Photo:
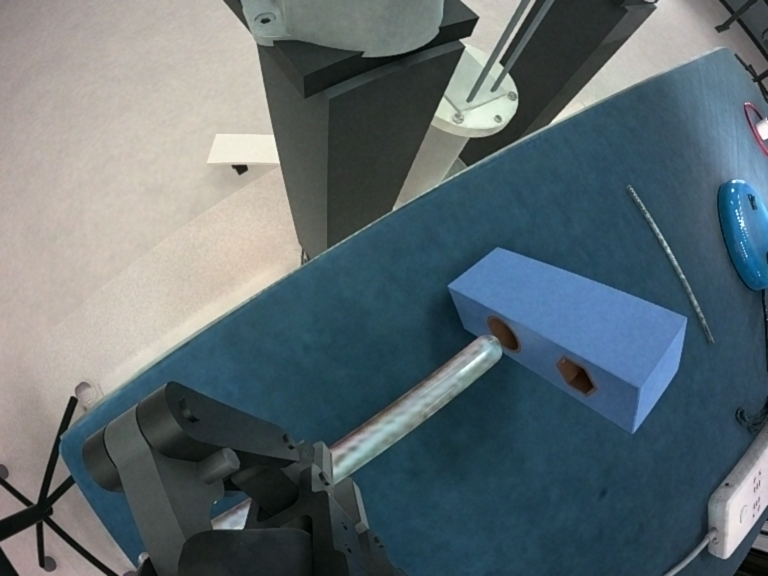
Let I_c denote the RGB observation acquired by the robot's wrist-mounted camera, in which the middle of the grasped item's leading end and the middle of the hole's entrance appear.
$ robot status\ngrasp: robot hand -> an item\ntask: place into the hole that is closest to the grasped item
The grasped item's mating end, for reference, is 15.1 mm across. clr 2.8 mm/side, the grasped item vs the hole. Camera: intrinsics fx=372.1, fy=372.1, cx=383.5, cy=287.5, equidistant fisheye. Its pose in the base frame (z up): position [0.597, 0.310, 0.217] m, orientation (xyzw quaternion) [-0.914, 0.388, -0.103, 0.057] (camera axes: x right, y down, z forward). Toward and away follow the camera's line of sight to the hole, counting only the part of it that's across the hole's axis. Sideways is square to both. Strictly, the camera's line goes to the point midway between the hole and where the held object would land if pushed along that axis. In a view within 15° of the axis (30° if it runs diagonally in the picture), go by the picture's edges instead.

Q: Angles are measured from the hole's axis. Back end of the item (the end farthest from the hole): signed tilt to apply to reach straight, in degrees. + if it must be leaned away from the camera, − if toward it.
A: 5°
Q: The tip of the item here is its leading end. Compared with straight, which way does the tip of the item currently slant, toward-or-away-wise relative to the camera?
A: Away from the camera
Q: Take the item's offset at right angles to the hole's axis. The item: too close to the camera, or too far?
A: Too close
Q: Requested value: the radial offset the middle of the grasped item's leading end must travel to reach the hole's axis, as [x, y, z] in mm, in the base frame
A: [0.0, -0.2, -3.0]
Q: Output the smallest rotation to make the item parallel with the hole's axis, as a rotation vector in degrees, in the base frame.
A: [-1, -4, 2]
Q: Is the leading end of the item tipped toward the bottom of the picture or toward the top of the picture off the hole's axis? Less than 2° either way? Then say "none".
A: none
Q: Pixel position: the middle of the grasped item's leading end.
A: (497, 341)
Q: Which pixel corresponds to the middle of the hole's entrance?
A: (503, 334)
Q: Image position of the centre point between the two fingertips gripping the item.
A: (320, 482)
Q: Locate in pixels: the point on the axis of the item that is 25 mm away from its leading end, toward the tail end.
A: (460, 371)
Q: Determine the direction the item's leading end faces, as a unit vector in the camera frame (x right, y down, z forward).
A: [0.80, -0.52, 0.29]
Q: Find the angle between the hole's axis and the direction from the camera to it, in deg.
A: 67
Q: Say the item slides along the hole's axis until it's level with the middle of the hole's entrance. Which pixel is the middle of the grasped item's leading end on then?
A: (506, 333)
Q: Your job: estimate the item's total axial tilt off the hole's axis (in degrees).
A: 5
